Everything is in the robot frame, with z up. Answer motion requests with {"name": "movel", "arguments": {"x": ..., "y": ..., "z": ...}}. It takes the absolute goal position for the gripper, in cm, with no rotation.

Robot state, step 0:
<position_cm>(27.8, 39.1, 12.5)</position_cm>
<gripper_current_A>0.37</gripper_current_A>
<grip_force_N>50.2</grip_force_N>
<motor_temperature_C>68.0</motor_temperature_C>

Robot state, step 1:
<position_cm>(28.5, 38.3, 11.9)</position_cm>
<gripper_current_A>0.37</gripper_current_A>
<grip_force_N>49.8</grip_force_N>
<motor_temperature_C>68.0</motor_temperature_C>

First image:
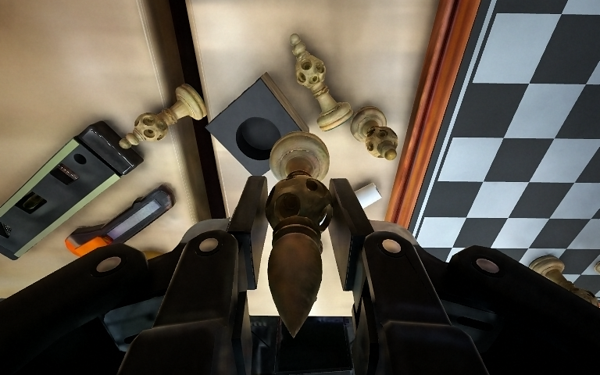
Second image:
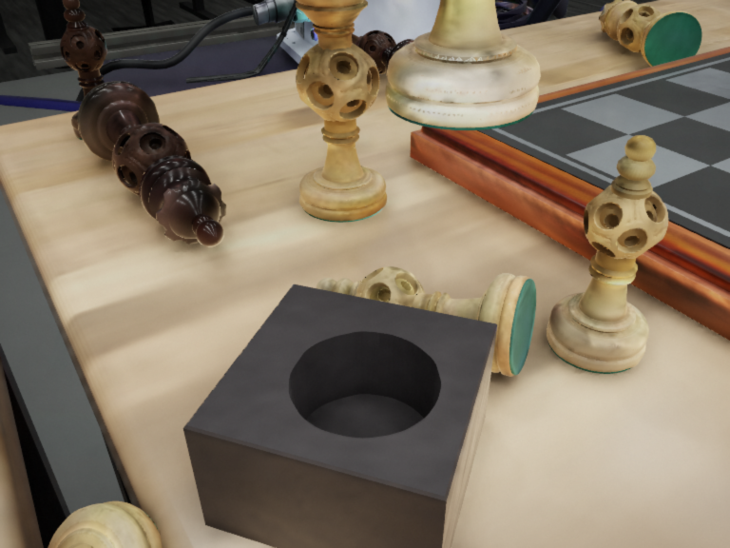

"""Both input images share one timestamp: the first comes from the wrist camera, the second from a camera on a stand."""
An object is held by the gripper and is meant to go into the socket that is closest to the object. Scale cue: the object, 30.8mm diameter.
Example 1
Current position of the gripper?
(28.5, 38.3, 11.9)
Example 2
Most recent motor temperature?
68.0 C
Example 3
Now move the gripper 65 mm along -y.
{"name": "movel", "arguments": {"x": 28.5, "y": 31.8, "z": 11.9}}
